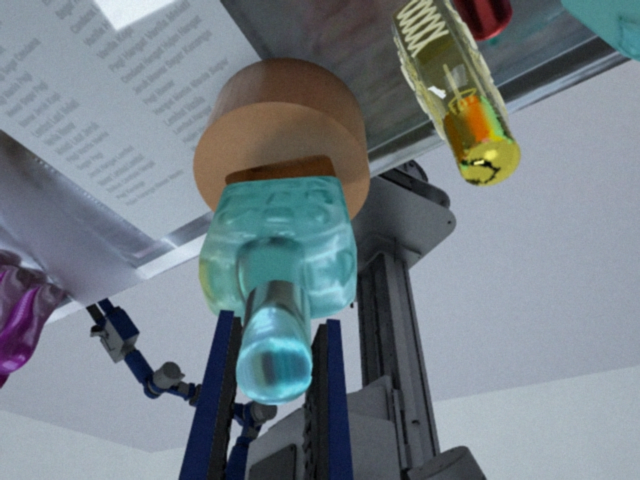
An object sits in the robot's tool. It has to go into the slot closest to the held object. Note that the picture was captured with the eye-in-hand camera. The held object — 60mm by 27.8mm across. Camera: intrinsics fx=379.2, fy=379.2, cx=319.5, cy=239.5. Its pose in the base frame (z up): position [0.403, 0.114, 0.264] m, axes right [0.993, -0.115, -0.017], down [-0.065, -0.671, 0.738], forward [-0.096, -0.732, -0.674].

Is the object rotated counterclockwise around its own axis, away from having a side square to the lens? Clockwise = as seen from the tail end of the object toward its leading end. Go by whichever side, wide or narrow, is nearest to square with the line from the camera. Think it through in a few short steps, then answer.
Across its leading end, its midline runs from (227, 206) to (341, 197)
Square to the camera, that would run from (226, 198) to (340, 205)
So it's rolled about 9° counterclockwise
=> Yes
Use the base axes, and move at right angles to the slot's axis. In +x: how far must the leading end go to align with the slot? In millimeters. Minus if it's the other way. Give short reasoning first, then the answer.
Move right ≈ -2.3 mm, along [0.96, -0.28, 0.00]
Move away from the camera ≈ 8.9 mm, along [-0.28, -0.96, 0.00]
x: -2.3 × 0.96 + 8.9 × -0.28 = -4.7 mm
=> -4.7
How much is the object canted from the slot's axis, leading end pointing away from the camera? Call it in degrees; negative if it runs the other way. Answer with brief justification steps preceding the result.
If it were straight, the object would be seen about 42° from end-on
It's seen about 27° from end-on
Its tail end leans 42 - 27 = 15° towards the camera, so its leading end points away from the camera
=> +15
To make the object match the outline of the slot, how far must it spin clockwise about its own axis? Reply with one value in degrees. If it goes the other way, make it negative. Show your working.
Across its leading end, its midline runs from (227, 206) to (341, 197)
Matched to the slot, that would run from (230, 216) to (339, 187)
So it's rolled about 12° clockwise
=> -12
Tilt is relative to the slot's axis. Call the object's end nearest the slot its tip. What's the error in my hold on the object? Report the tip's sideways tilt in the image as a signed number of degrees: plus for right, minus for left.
-2°
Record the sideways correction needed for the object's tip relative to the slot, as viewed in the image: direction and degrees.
Right, 2°
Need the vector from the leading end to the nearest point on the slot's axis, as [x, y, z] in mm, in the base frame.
[-4.7, -8.0, 0.0]
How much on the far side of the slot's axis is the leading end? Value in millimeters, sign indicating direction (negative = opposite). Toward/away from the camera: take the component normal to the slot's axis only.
-8.9
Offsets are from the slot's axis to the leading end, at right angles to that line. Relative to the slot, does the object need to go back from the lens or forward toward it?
Back from the lens, 8.9 mm.
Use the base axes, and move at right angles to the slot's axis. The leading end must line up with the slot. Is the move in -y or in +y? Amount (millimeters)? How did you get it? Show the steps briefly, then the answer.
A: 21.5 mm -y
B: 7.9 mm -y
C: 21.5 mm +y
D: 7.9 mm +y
Move right ≈ -2.3 mm, along [0.96, -0.28, 0.00]
Move away from the camera ≈ 8.9 mm, along [-0.28, -0.96, 0.00]
y: -2.3 × -0.28 + 8.9 × -0.96 = -7.9 mm
=> B
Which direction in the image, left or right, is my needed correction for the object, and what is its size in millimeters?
Left, 2.3 mm
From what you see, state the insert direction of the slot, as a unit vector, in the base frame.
[0.00, 0.00, -1.00]
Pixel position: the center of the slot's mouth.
(282, 184)
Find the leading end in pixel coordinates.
(284, 202)
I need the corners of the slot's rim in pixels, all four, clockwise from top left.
(220, 174), (329, 151), (341, 194), (242, 212)
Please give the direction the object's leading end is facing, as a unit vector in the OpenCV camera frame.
[-0.05, -0.54, 0.84]
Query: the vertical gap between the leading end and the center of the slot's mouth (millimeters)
24.4 mm
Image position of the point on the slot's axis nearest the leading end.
(278, 213)
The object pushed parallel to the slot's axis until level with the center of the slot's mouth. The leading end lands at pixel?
(287, 173)
